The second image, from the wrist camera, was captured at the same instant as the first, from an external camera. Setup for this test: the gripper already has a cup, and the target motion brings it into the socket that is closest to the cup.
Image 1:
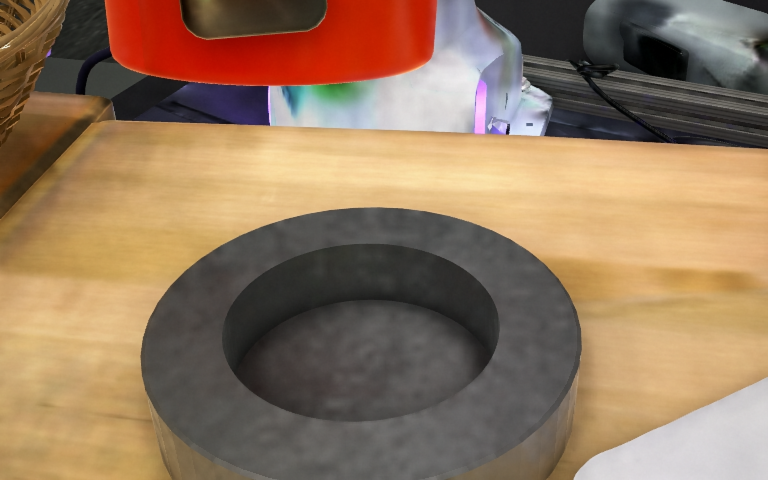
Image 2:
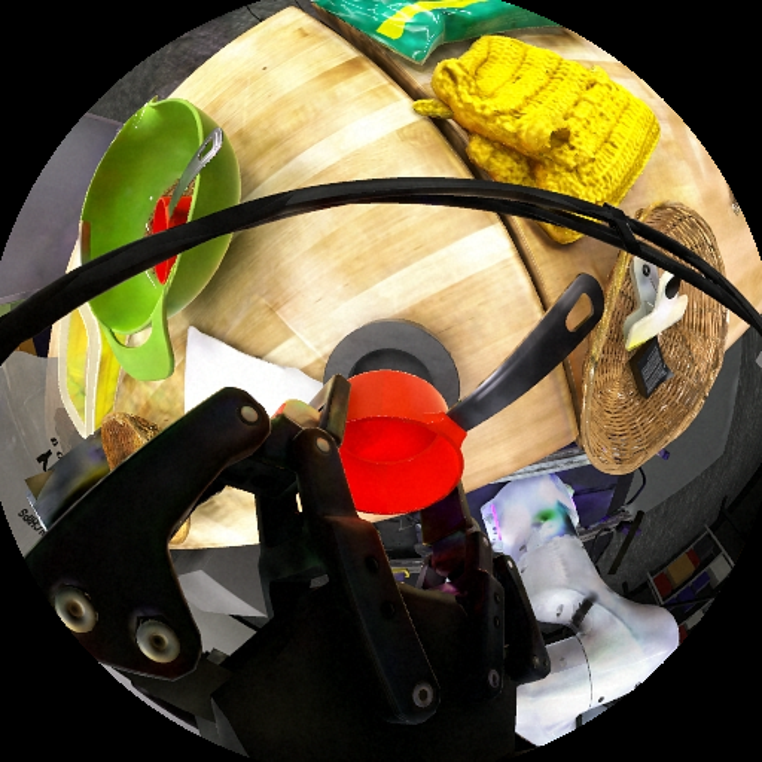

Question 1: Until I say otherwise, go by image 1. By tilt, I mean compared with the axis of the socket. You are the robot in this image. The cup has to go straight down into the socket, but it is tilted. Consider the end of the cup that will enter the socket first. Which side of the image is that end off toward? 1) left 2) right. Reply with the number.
1
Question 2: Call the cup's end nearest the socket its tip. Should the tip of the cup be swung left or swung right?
It should be swung right.
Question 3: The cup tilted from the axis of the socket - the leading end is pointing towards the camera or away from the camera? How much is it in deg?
Towards, 14°
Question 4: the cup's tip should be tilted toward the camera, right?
no
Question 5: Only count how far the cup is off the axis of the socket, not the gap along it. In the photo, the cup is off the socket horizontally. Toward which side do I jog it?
The right side
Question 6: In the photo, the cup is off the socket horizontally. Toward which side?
The left side
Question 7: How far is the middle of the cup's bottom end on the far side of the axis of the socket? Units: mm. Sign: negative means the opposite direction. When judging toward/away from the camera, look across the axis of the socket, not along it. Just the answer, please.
-4.0
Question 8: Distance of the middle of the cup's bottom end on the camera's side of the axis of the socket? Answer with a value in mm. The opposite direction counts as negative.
4.0
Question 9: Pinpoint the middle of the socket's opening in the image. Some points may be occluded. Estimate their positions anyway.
(360, 322)
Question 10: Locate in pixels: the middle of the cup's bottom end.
(275, 57)
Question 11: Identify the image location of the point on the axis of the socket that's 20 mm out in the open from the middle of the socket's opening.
(356, 252)
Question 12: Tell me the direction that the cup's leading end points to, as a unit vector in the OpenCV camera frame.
[-0.02, 0.94, 0.34]
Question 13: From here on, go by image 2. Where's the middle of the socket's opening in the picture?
(389, 392)
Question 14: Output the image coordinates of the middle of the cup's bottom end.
(385, 423)
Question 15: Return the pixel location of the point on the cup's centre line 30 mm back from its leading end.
(384, 473)
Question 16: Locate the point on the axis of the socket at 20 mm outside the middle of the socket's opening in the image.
(386, 403)
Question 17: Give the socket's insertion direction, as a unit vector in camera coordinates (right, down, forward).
[0.15, -0.34, 0.93]
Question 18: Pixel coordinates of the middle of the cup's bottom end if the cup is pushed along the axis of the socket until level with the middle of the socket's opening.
(398, 376)
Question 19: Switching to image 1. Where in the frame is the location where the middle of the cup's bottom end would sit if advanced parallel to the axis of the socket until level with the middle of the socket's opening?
(304, 338)
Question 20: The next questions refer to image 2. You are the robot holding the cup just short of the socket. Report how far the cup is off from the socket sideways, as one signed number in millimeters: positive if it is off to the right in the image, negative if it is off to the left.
+2.9 mm
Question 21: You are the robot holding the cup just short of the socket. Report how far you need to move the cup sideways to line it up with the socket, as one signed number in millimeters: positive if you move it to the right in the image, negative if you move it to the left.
-2.9 mm
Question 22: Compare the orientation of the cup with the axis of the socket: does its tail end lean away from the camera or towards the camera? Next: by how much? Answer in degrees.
Away, 11°
